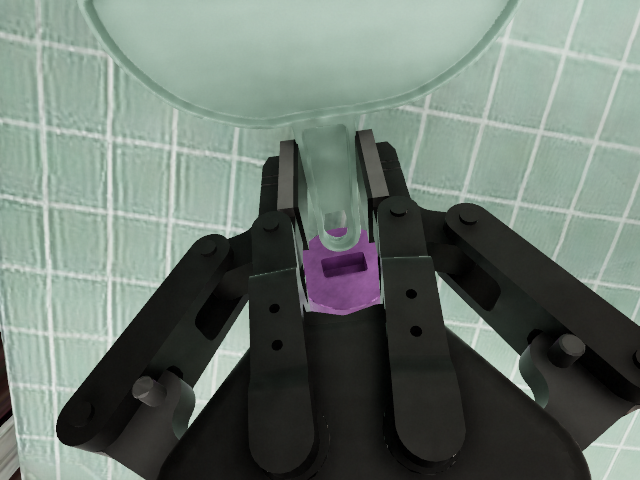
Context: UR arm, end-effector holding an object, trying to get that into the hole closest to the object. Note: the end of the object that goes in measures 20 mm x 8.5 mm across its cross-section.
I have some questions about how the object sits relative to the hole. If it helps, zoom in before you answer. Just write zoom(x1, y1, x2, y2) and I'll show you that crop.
zoom(220, 70, 440, 290)
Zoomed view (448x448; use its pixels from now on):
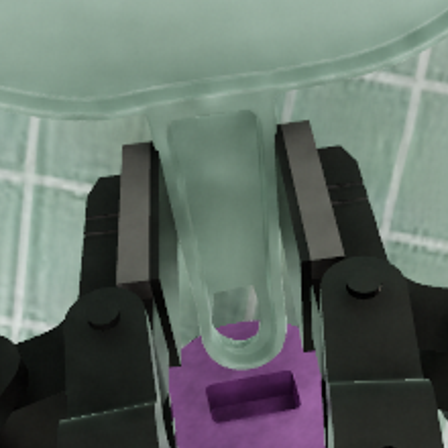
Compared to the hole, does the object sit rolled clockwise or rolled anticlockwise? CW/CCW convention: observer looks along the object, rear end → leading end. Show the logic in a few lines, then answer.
Across its leading end, its midline runs from (227,360) to (265,356)
Matched to the hole, that would run from (227,362) to (265,354)
So it's rolled about 5° clockwise
So: clockwise
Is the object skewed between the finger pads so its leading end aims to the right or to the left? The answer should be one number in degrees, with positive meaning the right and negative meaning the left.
0
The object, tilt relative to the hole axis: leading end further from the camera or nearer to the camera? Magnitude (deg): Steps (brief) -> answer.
Leading end at (246,358)
50 mm back along its center line: (225,215)
If it were straight, that would be at (226,207)
The difference has a component of 7.3 px nearer to the camera
At about 3.27 px/mm, that's 7.3 / 3.27 = 2.2 mm
Its rear end leans asin(2.2 / 50) = 3° that way, so its leading end points further from the camera
So: further, 3°
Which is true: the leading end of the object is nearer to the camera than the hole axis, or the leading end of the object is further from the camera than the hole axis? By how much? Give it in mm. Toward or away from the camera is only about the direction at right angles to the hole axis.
0.0 mm
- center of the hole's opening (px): (252,396)
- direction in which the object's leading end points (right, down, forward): [0.13, 0.59, 0.80]
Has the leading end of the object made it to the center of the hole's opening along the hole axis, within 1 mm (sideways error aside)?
no
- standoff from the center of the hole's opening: 16.7 mm
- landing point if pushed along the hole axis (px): (251,396)
